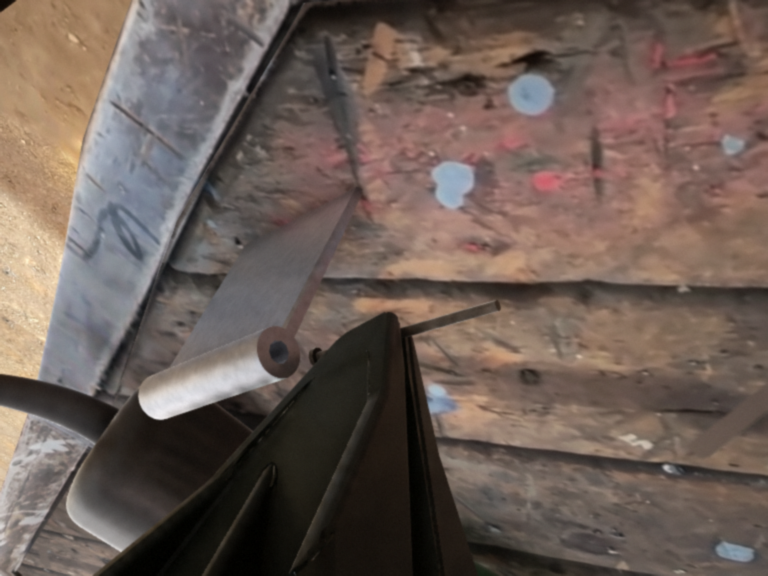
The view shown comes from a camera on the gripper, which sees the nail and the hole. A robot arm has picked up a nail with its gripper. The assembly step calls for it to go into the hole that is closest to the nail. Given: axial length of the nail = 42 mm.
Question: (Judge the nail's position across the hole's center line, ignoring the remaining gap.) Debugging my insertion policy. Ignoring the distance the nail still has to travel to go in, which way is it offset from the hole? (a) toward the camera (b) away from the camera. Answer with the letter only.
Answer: b

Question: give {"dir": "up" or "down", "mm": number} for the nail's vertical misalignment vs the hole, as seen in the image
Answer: {"dir": "down", "mm": 3.6}

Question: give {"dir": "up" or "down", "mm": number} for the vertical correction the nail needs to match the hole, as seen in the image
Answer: {"dir": "up", "mm": 3.6}

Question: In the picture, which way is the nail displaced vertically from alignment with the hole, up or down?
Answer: Down

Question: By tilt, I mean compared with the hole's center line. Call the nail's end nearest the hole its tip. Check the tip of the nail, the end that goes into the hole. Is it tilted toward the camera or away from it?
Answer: Toward the camera

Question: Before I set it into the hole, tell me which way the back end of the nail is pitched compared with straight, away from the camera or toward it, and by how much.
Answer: Away from the camera by 10°

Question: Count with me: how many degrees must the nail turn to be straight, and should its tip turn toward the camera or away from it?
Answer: 10 degrees, away from the camera.
